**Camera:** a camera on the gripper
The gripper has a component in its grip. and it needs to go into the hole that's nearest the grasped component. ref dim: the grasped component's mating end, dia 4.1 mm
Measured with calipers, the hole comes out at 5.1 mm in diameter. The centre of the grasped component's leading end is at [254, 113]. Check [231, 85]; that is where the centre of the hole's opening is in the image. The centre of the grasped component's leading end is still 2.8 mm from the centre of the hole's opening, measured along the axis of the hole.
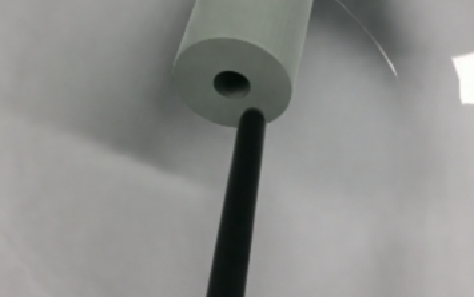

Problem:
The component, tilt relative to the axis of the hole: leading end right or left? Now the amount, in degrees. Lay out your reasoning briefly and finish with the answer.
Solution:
Leading end at [254, 113]
20 mm back along its center line: [235, 229]
If it were straight, that would be at [224, 230]
The difference has a component of 10.5 px right
At about 8.47 px/mm, that's 10.5 / 8.47 = 1.2 mm
Its back end leans asin(1.2 / 20) = 3° that way, so its leading end points left
So: Left, 3°
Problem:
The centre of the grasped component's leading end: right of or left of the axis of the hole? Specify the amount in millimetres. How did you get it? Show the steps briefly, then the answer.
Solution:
Leading end at [254, 113], hole at [231, 85]
Gap along the axis ≈ 2.8 mm
Pushed straight in, it lands at [257, 99]
Its miss has a component of 28.6 px right
Scale that way ≈ 7.39 px/mm
Offset = 28.6 / 7.39 = 3.9 mm
So: Right, 3.9 mm
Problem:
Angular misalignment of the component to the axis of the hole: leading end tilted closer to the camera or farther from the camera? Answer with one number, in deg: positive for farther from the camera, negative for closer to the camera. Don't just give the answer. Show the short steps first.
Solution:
If it were straight, the component would be seen about 46° from end-on
It's seen about 44° from end-on
Its back end leans 46 - 44 = 2° closer to the camera, so its leading end points farther from the camera
So: 2
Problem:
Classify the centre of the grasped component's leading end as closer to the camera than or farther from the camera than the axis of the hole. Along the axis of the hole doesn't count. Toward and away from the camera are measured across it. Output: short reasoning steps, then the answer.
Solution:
Leading end at [254, 113], hole at [231, 85]
Gap along the axis ≈ 2.8 mm
Pushed straight in, it lands at [257, 99]
Its miss has a component of 6.8 px farther from the camera
Scale that way ≈ 5.29 px/mm
Offset = 6.8 / 5.29 = 1.3 mm
So: Farther
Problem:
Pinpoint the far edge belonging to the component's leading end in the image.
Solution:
[251, 122]
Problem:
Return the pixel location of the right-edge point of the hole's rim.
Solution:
[250, 90]
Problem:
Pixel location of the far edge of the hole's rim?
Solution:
[228, 98]
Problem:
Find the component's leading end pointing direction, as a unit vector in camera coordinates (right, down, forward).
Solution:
[0.13, -0.69, 0.71]
